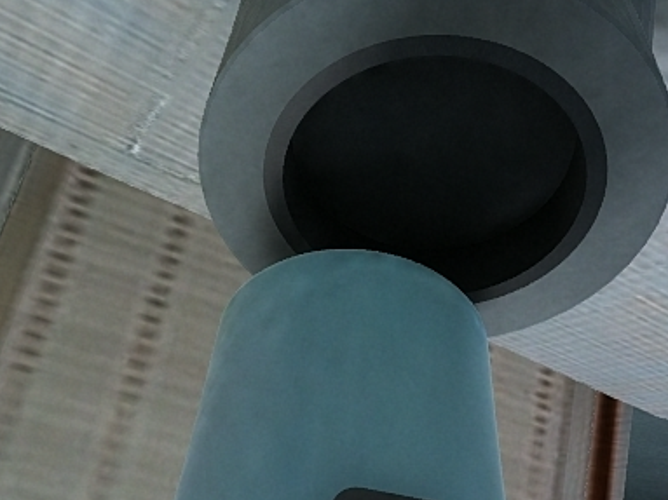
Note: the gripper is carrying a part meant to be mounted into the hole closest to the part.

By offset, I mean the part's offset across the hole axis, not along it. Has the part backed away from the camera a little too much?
Yes
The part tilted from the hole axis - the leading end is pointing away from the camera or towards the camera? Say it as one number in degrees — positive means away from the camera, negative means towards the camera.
0.9
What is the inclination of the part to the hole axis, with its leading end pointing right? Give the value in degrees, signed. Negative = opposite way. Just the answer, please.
-0.7
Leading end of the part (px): (353, 341)
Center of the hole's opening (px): (432, 191)
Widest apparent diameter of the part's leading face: 258 px
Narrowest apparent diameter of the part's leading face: 172 px
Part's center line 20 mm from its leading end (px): (349, 403)
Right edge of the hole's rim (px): (584, 197)
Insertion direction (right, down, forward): [0.05, -0.71, 0.71]
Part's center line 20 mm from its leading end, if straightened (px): (347, 404)
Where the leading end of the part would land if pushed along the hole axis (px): (358, 282)
